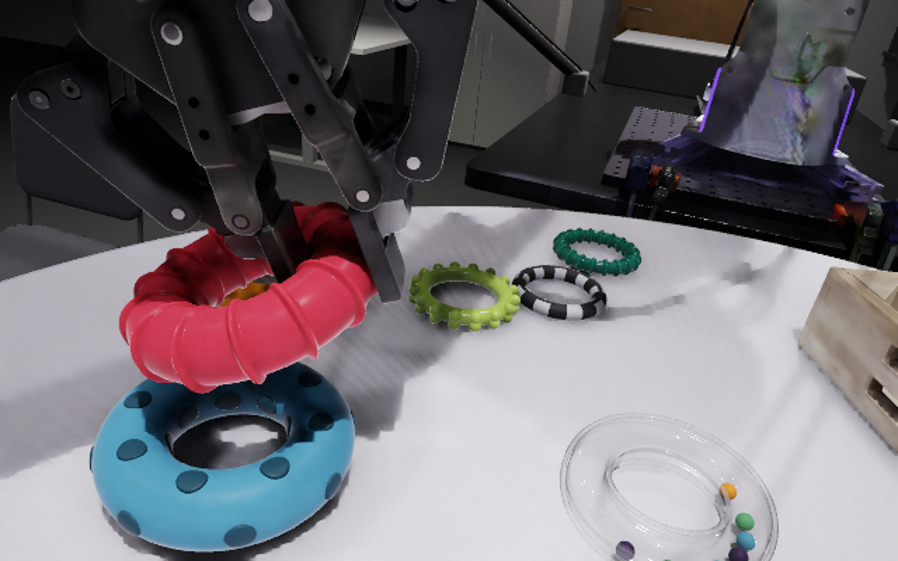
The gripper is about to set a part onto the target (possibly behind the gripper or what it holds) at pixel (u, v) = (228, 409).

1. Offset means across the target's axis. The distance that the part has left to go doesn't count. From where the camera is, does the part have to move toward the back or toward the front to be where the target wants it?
front

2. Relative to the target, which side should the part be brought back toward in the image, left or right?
Left

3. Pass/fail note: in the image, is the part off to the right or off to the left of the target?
Off to the right

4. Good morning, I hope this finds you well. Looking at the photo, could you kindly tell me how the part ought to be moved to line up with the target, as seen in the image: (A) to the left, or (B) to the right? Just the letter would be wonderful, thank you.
A

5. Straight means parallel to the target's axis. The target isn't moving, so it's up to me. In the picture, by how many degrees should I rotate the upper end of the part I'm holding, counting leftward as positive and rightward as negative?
-20°
